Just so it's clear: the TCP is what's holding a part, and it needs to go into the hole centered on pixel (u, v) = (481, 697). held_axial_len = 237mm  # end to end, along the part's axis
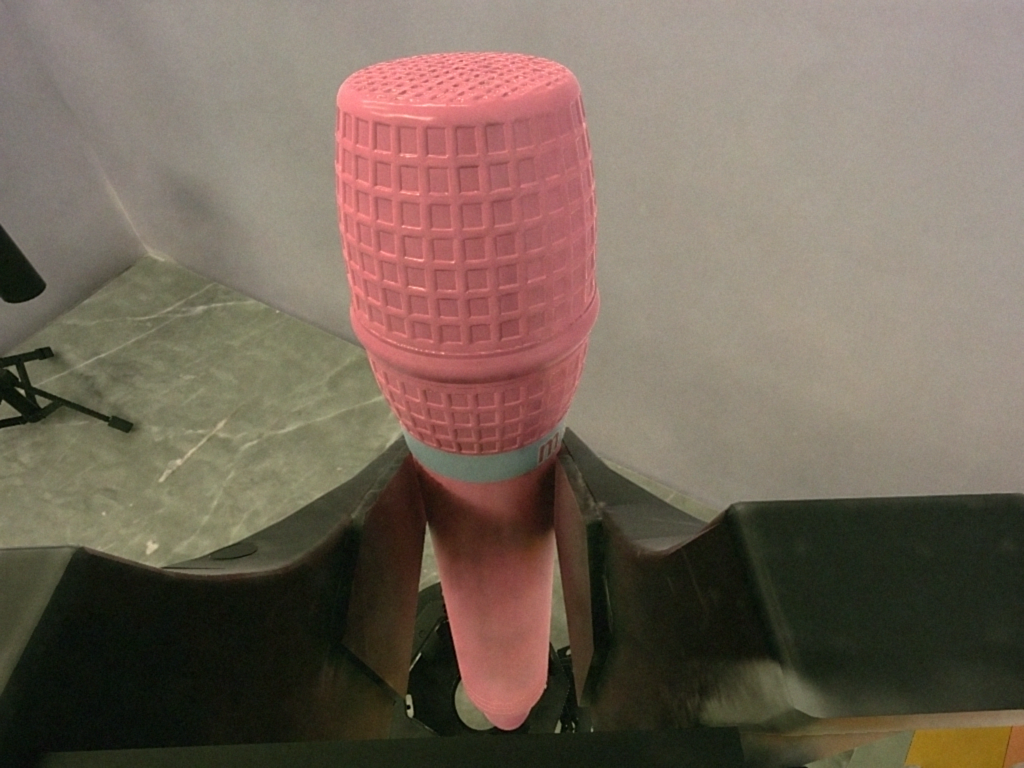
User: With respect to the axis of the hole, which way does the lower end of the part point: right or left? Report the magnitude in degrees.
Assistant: 1.2 degrees right

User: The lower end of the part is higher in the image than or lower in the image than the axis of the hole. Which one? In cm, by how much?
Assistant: 1.1 cm lower

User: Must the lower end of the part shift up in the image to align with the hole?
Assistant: yes

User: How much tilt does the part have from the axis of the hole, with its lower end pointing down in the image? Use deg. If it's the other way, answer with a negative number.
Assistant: 12.9

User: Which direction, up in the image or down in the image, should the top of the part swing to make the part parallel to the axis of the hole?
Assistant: down

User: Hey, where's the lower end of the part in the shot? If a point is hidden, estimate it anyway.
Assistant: [507, 709]

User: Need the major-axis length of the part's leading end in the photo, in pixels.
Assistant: 43

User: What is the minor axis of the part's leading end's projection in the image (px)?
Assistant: 40

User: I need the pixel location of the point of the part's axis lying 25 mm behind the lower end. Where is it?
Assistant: [505, 683]

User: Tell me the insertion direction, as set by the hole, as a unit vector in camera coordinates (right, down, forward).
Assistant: [0.00, 0.60, 0.80]

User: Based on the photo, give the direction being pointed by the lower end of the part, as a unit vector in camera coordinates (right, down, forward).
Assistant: [0.02, 0.76, 0.64]

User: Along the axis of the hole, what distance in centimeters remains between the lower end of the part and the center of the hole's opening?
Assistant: Hard to tell from nearly end-on: about 3.7 to 7 cm. A side view would settle it.

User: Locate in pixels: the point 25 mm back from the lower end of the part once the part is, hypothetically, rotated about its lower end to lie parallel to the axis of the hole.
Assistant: [506, 700]

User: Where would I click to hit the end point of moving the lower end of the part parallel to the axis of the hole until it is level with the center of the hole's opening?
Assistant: [508, 722]
